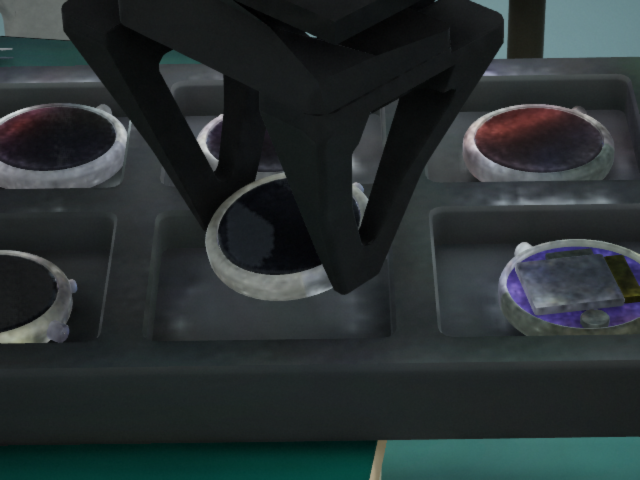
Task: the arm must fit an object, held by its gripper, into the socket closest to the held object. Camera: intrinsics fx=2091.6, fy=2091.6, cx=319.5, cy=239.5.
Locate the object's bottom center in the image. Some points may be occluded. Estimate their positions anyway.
(293, 245)
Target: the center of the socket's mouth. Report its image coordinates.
(271, 271)
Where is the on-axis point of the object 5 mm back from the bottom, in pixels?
(290, 232)
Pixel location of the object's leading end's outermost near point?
(297, 303)
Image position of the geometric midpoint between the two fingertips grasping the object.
(289, 252)
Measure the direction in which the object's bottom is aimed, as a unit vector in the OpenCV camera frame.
[0.16, 0.73, 0.67]
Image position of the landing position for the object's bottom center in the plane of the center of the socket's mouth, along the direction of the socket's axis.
(294, 272)
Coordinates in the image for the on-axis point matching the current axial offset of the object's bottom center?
(270, 244)
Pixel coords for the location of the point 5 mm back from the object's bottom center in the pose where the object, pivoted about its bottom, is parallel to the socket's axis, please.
(292, 230)
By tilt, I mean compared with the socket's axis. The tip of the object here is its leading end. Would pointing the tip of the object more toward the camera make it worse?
No
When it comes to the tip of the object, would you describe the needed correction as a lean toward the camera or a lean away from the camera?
Toward
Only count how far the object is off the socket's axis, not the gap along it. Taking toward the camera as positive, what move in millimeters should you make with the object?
-1 mm
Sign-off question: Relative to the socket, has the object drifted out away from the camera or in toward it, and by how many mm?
In toward the camera, 1 mm
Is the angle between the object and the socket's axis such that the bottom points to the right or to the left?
Right
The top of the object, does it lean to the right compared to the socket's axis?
No
